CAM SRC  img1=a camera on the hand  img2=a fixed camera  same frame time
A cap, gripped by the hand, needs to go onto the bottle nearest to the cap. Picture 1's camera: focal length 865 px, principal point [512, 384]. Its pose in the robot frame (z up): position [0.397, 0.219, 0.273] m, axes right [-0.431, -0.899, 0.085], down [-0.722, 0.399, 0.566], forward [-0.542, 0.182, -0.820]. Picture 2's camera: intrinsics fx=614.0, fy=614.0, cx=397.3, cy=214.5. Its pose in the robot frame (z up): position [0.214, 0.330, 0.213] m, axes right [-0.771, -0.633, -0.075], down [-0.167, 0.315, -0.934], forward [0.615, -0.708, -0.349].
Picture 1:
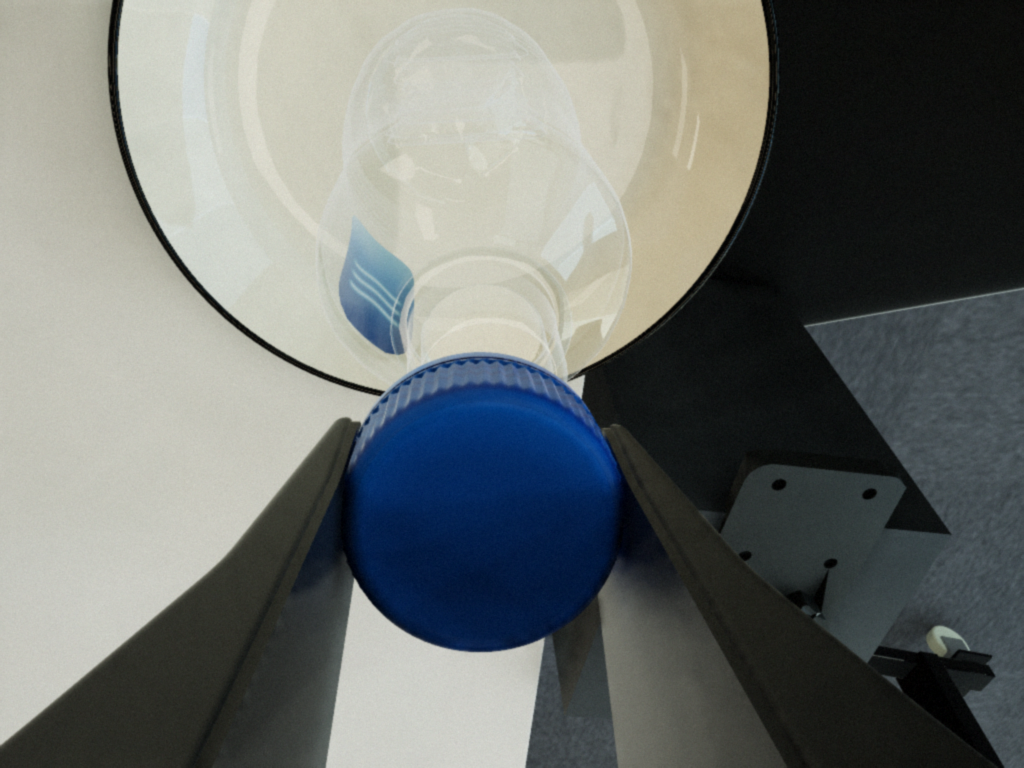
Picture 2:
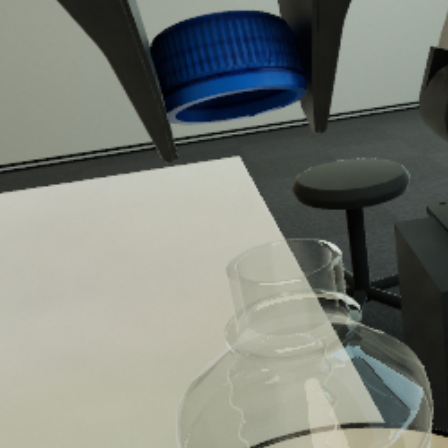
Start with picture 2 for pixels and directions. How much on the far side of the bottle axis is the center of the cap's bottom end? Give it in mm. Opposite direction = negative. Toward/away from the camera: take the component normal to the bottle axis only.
9.0

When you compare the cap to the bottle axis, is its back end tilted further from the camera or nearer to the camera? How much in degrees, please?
Further, 20°

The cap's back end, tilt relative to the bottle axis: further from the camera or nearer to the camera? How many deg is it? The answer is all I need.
Further, 20°
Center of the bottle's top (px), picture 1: [487, 382]
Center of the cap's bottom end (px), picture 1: [479, 476]
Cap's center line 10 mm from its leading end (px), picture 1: [482, 506]
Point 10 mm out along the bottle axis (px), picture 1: [491, 418]
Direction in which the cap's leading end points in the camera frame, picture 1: [-0.07, -0.24, 0.97]
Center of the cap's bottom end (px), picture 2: [237, 106]
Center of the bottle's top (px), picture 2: [284, 259]
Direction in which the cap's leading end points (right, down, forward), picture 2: [0.23, 0.97, 0.02]
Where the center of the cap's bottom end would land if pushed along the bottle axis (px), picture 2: [261, 248]
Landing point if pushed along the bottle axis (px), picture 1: [467, 332]
